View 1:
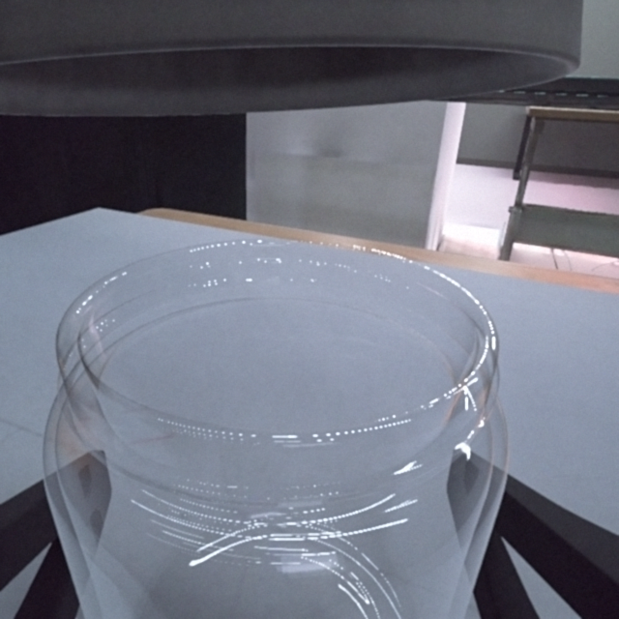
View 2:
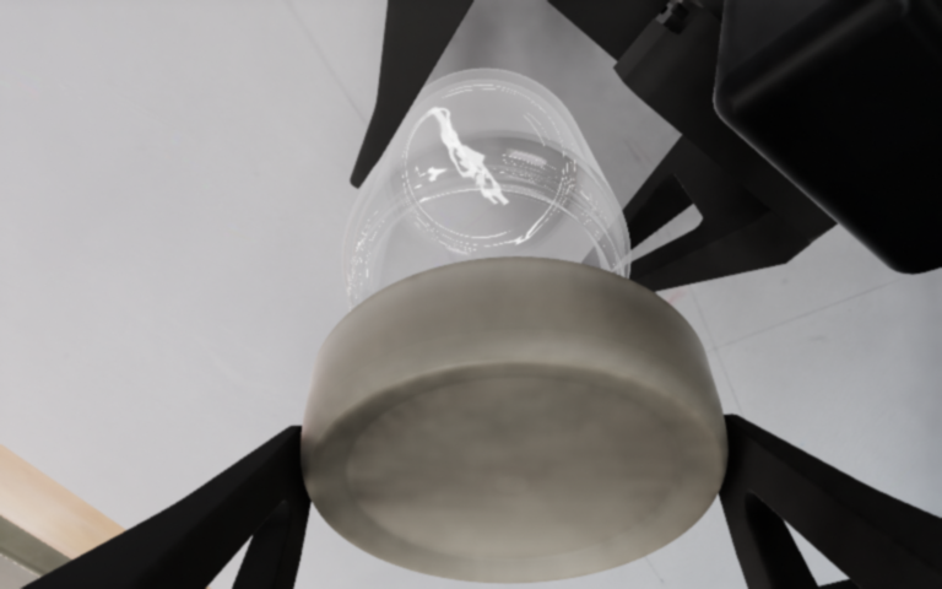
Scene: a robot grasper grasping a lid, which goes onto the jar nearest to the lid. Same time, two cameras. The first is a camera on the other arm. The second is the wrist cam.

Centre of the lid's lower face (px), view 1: x=250, y=98
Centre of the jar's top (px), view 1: x=284, y=299
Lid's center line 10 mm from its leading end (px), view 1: x=244, y=19
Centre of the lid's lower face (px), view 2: x=507, y=412
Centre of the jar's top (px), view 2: x=486, y=314
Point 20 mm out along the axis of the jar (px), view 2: x=486, y=364
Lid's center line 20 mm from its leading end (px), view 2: x=512, y=498
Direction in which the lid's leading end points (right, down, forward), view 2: [0.01, -0.65, 0.76]
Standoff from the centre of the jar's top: 32.3 mm
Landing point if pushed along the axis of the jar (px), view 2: x=502, y=324
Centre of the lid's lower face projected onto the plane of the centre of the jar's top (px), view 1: x=253, y=298

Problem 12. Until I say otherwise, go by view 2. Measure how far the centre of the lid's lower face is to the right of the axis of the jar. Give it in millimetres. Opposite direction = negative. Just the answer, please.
4.3

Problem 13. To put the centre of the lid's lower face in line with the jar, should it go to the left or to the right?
Left

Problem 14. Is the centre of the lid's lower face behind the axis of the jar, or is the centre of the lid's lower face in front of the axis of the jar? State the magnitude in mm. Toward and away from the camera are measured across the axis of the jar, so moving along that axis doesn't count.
Behind, 3.3 mm

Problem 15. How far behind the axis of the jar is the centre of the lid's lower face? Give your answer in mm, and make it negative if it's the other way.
3.3

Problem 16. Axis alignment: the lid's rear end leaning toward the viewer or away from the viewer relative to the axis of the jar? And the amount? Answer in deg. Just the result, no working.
Away, 7°

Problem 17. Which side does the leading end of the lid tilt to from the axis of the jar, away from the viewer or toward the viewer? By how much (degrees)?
Toward, 7°

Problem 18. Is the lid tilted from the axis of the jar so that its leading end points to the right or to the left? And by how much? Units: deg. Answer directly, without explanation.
0°

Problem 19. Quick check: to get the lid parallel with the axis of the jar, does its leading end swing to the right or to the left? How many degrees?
0°
